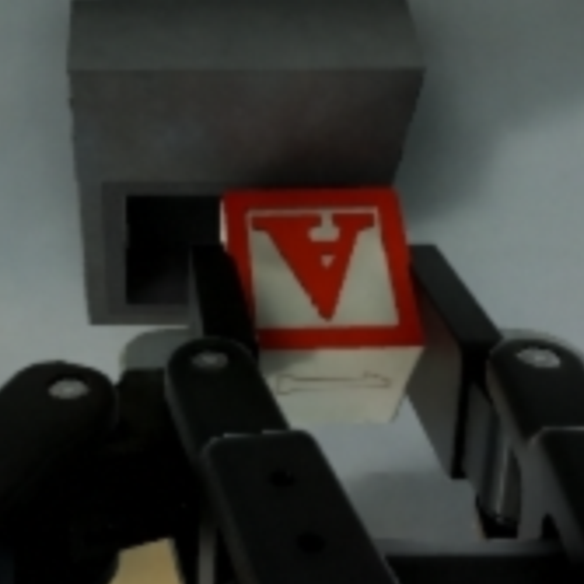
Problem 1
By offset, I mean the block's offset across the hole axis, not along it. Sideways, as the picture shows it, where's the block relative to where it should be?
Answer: Too far right
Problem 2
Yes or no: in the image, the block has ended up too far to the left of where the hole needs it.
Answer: No
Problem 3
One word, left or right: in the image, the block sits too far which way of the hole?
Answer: right
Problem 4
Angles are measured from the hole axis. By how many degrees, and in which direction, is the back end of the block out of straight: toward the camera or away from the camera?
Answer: 5°, away from the camera
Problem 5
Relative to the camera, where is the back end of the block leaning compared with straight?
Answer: Away from the camera
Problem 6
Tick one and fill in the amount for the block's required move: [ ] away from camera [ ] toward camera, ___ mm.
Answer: Away from camera, 6.0 mm
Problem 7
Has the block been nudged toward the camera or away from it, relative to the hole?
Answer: Toward it
